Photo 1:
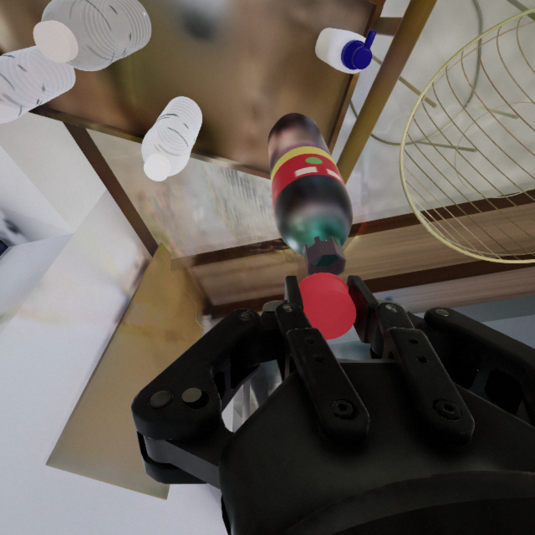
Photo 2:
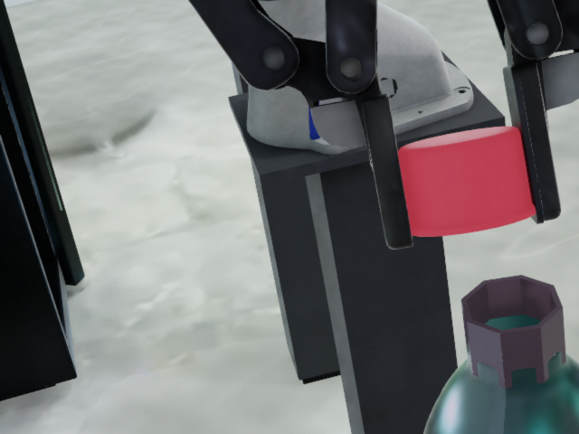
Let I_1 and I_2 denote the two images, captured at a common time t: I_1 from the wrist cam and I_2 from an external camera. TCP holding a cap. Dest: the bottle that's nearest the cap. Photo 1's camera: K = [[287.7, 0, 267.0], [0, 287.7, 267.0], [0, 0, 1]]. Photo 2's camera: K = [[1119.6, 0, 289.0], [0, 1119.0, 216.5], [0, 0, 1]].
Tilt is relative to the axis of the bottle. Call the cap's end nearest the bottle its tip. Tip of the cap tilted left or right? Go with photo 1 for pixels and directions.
Left

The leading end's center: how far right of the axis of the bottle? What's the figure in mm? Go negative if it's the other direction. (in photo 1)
-7.4

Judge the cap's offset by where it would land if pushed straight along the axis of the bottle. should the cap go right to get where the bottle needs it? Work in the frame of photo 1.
yes

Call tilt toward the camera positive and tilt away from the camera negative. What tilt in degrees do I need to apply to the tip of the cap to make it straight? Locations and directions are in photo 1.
+20.9°
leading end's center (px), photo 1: [321, 297]
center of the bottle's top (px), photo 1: [326, 267]
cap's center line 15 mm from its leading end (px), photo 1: [325, 311]
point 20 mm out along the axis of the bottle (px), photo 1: [332, 290]
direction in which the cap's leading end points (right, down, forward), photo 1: [0.01, -0.39, 0.92]
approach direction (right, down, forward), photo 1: [-0.04, -0.69, 0.72]
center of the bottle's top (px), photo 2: [510, 302]
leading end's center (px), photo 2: [471, 221]
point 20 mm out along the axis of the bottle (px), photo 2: [505, 236]
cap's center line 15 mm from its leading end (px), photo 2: [461, 161]
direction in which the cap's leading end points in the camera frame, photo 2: [0.19, 0.97, 0.13]
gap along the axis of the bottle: 25.6 mm
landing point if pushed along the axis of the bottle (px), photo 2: [480, 306]
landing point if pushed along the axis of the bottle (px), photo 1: [314, 267]

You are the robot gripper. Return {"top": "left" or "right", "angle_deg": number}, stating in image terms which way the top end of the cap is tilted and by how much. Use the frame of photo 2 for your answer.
{"top": "left", "angle_deg": 4.5}
